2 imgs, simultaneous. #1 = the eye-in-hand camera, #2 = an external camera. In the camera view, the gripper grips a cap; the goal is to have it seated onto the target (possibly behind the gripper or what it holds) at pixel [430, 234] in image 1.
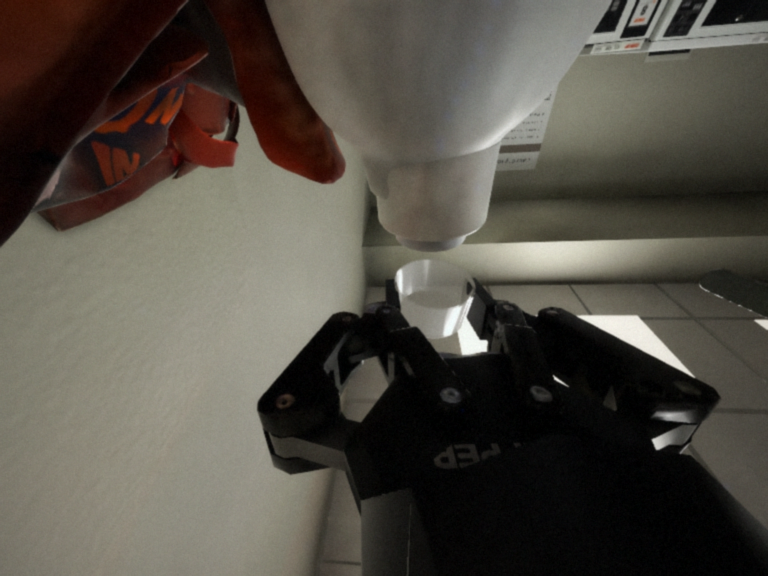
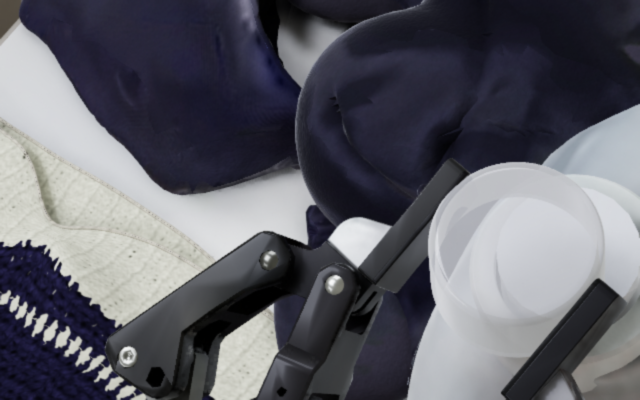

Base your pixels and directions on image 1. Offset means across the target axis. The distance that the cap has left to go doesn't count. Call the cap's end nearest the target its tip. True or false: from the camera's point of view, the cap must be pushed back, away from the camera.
True

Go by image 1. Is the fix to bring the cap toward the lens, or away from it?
Away from the lens, 17.9 mm.

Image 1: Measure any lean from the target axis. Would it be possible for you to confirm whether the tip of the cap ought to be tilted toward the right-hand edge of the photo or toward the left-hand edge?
It ought to be tilted toward the left-hand edge.

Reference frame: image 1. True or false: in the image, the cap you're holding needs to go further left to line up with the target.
True

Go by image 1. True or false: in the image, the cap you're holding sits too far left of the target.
False

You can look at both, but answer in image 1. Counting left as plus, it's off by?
-3.9 mm
